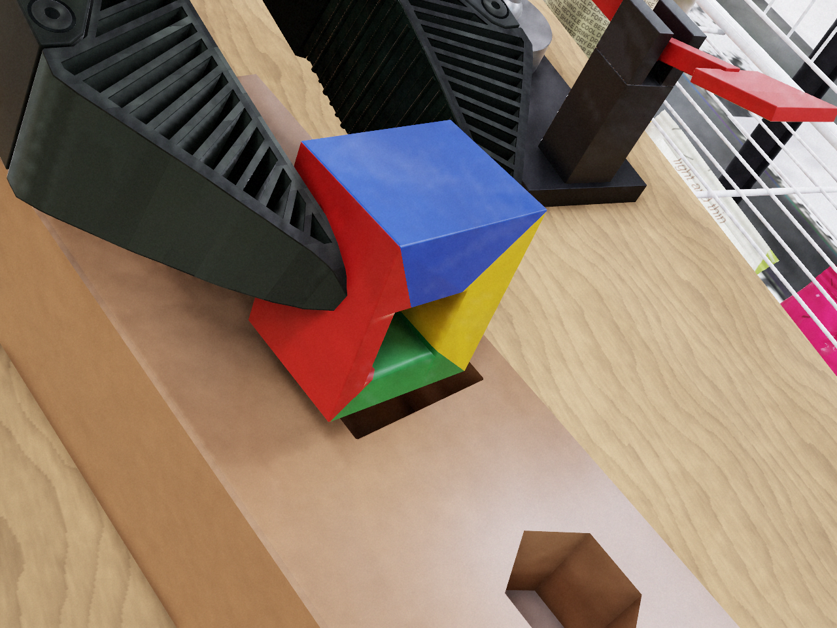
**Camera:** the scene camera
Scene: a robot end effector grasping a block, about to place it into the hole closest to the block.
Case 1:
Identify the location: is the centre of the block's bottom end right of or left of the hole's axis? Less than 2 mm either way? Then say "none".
left
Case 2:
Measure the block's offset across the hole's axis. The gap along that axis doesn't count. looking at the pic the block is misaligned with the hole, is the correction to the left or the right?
to the right
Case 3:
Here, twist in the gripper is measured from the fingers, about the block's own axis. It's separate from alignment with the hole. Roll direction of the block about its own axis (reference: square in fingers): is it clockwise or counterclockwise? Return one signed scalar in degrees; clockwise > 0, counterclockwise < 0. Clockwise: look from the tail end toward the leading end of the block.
0
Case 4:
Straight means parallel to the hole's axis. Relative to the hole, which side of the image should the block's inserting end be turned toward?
Left
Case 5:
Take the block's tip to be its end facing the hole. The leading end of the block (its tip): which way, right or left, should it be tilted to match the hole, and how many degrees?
Left, 4°
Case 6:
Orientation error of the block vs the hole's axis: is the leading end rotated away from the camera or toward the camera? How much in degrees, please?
toward, 4°
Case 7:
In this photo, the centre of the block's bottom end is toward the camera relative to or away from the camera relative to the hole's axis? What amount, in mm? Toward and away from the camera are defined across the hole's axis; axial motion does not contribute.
toward, 9.4 mm
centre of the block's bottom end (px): (358, 346)
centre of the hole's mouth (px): (381, 354)
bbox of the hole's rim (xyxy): [271, 282, 484, 440]
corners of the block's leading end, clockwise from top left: (247, 320), (384, 282), (465, 371), (328, 423)
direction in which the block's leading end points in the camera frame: [-0.32, 0.71, 0.62]
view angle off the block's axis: 48°
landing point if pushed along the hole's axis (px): (343, 377)
